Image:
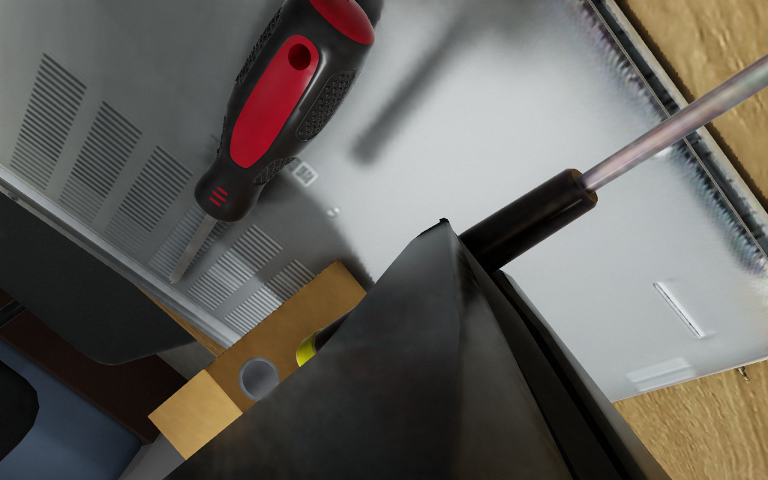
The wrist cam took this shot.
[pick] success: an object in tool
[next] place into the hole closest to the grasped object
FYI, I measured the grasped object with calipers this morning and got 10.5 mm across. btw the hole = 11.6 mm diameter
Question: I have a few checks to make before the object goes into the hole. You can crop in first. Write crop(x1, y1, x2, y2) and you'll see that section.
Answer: crop(200, 290, 350, 440)
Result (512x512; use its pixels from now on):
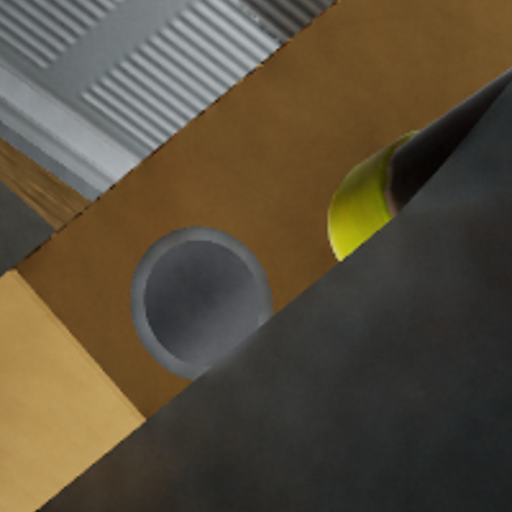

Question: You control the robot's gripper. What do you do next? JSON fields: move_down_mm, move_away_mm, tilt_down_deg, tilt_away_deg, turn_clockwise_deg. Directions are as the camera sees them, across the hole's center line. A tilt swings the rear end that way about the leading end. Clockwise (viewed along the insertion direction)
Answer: {"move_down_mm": -3.2, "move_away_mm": -1.6, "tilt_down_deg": 0, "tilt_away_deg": 9, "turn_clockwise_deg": 0}
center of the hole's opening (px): x=204, y=301
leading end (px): x=375, y=229
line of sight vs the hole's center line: 33 degrees
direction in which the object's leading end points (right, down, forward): [-0.58, 0.48, 0.66]
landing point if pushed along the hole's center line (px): x=234, y=322
